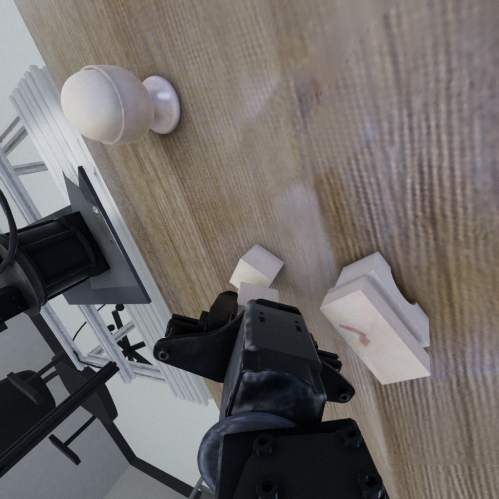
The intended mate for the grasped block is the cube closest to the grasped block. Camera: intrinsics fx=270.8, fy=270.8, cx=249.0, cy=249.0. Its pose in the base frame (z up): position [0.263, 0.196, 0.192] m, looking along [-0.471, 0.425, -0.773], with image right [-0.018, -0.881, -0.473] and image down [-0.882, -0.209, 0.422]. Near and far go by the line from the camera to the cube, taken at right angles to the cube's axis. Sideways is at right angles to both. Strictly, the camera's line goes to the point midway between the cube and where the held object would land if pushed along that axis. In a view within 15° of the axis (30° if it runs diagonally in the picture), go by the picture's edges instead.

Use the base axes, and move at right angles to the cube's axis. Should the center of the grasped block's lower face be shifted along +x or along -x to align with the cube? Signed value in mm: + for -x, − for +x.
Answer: -4.5
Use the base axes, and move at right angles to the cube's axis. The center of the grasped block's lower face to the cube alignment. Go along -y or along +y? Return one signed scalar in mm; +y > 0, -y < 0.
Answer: +13.5
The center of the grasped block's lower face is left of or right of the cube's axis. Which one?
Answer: Right
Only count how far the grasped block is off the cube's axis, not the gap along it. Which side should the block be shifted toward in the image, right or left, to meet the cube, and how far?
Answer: Left, 13.8 mm
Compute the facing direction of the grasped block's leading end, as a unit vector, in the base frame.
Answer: [-0.04, 0.42, -0.91]
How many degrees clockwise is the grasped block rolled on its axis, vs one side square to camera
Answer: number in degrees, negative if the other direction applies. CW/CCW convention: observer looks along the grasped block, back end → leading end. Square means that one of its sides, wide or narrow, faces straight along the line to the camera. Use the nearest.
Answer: +11
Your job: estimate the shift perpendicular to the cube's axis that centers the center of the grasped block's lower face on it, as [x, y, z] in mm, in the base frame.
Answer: [4.5, 13.5, 0.0]
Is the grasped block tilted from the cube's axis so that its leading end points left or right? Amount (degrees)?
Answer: 19° left
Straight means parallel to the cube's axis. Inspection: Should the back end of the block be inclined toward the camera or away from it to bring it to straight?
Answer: The back end should be inclined 16° away from the camera.
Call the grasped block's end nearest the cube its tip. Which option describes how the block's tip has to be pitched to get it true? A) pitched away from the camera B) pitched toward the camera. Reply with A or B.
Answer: B
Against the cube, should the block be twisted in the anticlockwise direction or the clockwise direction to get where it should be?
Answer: clockwise
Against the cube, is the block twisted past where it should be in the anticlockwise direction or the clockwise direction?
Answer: anticlockwise
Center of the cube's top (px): [248, 281]
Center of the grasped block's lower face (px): [254, 300]
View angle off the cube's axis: 44°
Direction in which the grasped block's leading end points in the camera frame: [0.06, -0.44, 0.90]
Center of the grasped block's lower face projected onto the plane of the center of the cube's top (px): [263, 290]
